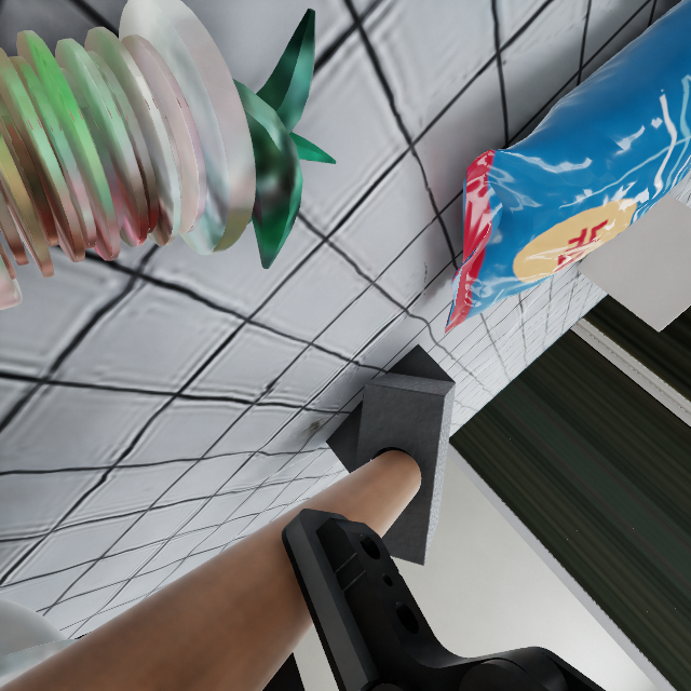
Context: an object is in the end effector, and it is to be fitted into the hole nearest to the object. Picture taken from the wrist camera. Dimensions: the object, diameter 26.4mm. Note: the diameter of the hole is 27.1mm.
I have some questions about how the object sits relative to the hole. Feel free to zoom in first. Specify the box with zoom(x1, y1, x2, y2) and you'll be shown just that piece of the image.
zoom(280, 420, 480, 620)
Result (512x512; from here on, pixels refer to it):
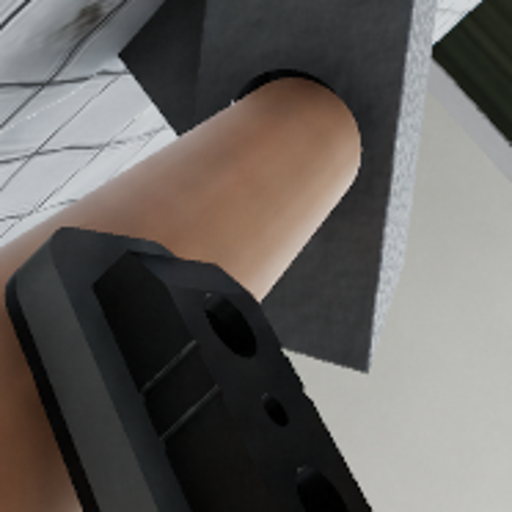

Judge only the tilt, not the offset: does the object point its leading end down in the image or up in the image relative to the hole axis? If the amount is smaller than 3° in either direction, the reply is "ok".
down

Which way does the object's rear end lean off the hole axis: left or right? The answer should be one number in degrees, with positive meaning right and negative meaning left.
-0.7

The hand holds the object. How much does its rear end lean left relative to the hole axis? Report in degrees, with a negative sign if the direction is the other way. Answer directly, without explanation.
0.7

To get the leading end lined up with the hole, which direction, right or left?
left

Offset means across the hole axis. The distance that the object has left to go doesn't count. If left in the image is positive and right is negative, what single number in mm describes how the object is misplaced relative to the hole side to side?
-3 mm

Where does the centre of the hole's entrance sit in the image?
[290, 133]

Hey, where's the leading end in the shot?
[297, 142]

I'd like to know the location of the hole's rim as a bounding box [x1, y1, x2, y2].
[228, 69, 354, 198]

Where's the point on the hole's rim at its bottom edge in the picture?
[289, 198]

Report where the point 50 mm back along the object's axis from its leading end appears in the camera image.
[225, 207]

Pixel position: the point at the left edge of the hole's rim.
[227, 126]

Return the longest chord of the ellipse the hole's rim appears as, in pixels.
135 px

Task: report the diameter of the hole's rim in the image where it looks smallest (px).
120 px

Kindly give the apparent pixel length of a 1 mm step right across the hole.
4.7

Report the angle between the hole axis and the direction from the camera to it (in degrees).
22.5°

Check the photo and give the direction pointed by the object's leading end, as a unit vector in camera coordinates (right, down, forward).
[0.34, 0.07, 0.94]

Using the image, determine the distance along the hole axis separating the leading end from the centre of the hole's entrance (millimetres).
5 mm

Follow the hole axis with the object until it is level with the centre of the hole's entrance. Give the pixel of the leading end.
[302, 135]
